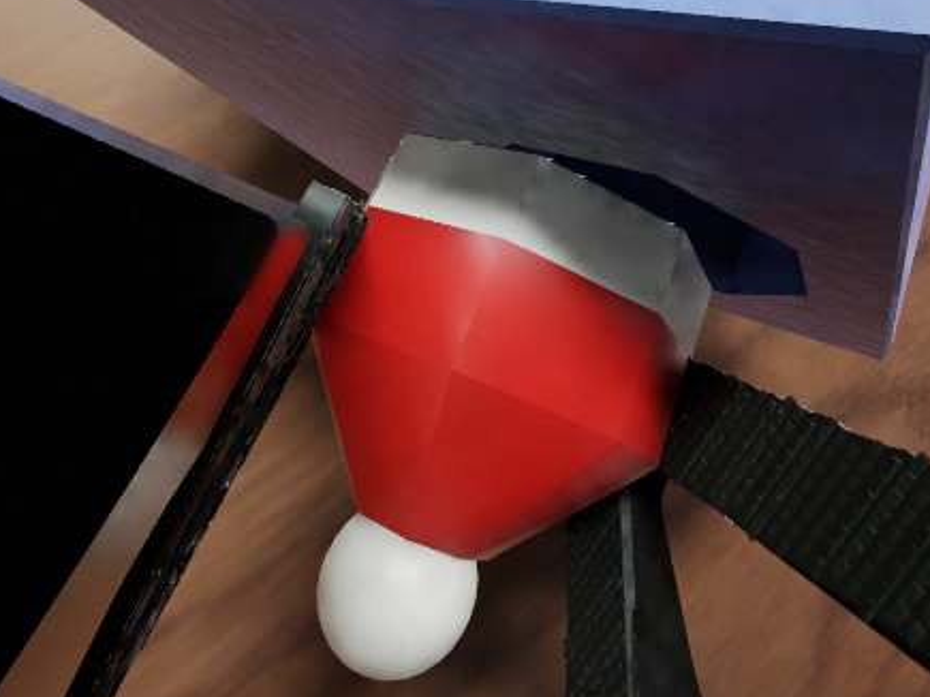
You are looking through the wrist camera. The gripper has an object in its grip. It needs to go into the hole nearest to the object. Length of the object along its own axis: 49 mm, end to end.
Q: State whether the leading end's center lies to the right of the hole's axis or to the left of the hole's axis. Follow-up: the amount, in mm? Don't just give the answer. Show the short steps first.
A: Leading end at (542, 224), hole at (634, 229)
Gap along the axis ≈ 4.4 mm
Pushed straight in, it lands at (555, 192)
Its miss has a component of 87.0 px to the left
Scale that way ≈ 7.96 px/mm
Offset = 87.0 / 7.96 = 10.9 mm
Final answer: left, 10.9 mm
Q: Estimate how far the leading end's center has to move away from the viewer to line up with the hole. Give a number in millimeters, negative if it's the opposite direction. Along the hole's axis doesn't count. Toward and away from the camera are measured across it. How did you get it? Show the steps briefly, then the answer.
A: Leading end at (542, 224), hole at (634, 229)
Gap along the axis ≈ 4.4 mm
Pushed straight in, it lands at (555, 192)
Its miss has a component of 5.0 px toward the viewer
Scale that way ≈ 2.02 px/mm
Offset = 5.0 / 2.02 = 2.5 mm
Final answer: +2.5
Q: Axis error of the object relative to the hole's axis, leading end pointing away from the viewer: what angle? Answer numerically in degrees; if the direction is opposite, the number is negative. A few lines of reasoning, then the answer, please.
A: If it were straight, the object would be seen about 78° from end-on
It's seen about 73° from end-on
Its back end leans 78 - 73 = 5° toward the viewer, so its leading end points away from the viewer
Final answer: +5
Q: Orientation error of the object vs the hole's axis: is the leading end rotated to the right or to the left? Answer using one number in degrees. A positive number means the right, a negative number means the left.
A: -1
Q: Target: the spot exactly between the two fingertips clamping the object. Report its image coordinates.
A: (477, 331)
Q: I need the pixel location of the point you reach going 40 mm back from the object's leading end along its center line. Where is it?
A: (403, 572)
